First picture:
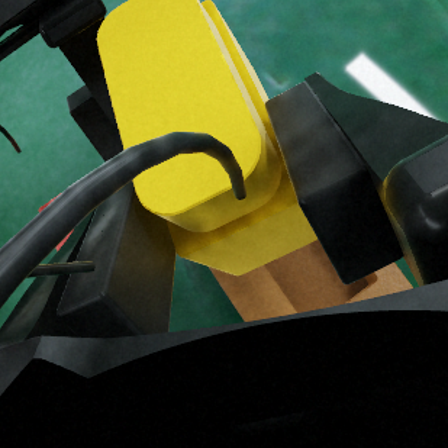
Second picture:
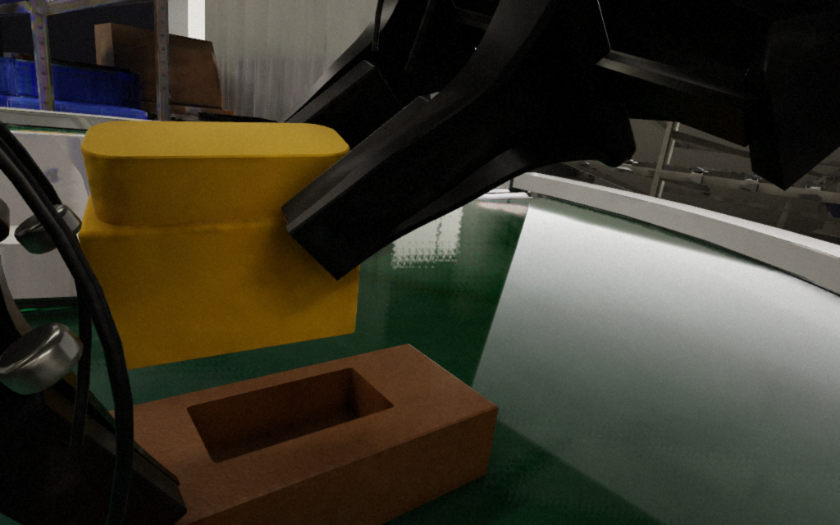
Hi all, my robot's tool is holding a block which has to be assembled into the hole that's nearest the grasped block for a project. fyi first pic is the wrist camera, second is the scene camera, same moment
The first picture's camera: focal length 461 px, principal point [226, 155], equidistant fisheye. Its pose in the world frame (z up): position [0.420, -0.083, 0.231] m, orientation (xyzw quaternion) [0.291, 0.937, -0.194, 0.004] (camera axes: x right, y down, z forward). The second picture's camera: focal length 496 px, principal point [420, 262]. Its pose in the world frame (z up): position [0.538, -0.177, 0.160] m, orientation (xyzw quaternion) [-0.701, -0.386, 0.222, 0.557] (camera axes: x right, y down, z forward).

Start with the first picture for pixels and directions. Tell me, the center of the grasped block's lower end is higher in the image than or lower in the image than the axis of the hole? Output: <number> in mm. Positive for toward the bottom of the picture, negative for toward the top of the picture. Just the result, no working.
-15.9

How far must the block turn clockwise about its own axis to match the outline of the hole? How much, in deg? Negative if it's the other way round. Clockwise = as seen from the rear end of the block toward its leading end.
-12

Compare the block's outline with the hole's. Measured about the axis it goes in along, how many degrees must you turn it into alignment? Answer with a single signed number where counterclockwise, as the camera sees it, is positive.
+12 degrees
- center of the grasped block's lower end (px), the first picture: [244, 164]
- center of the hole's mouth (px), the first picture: [296, 237]
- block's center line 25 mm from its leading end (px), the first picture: [215, 132]
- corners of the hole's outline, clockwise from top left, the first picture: [215, 194], [281, 150], [379, 279], [309, 330]
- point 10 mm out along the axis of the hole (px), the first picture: [296, 231]
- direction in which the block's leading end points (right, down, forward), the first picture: [0.35, 0.35, 0.87]
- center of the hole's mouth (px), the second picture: [295, 406]
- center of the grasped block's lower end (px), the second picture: [238, 317]
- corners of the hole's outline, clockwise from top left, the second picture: [185, 407], [351, 367], [395, 406], [213, 464]
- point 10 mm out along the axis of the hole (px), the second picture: [296, 381]
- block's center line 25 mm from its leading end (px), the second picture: [233, 243]
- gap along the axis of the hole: 39.8 mm
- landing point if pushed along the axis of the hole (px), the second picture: [236, 432]
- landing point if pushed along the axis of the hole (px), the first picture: [253, 198]
